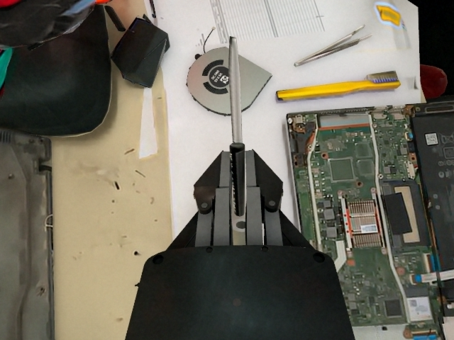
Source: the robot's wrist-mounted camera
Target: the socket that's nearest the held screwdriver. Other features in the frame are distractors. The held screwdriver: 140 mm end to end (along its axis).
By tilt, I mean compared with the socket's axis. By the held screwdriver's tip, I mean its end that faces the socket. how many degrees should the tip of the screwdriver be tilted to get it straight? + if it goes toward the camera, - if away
+18°

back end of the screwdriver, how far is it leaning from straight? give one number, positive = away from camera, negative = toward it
-18°

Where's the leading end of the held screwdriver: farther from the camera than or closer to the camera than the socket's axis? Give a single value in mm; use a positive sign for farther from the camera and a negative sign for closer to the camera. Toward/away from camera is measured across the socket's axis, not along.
-0.4
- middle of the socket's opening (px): (241, 224)
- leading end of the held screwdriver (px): (239, 211)
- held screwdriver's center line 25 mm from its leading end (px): (238, 191)
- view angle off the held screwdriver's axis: 40°
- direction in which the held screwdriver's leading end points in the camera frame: [0.06, 0.75, 0.66]
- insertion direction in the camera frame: [0.05, 0.92, 0.39]
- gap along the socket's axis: 14.1 mm
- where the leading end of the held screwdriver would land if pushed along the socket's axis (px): (239, 225)
